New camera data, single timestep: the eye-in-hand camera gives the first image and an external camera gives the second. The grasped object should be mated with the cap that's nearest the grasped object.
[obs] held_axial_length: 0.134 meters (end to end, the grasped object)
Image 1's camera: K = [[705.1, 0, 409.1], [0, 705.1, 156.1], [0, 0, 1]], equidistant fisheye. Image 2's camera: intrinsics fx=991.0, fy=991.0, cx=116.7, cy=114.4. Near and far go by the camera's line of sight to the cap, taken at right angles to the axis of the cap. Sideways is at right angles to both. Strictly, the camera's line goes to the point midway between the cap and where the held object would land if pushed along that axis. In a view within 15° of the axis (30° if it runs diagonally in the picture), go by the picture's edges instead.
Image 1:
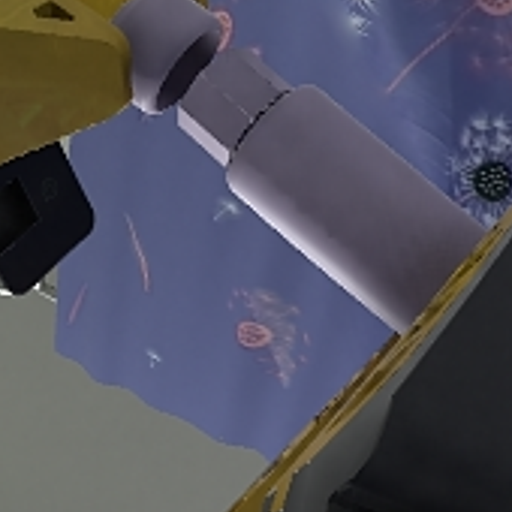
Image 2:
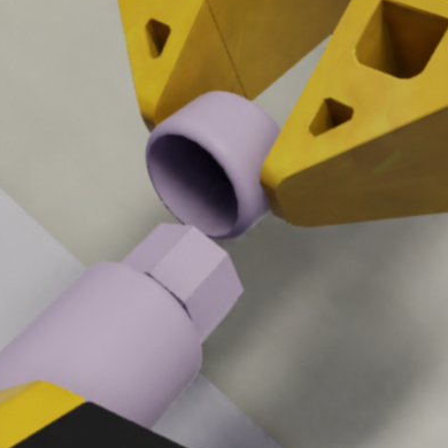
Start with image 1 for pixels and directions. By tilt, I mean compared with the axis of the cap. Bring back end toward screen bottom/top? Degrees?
Toward screen top, 4°

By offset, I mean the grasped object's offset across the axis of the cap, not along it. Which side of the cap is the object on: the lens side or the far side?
the lens side

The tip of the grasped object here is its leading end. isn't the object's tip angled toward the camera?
no

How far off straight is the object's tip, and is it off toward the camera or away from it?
5°, away from the camera
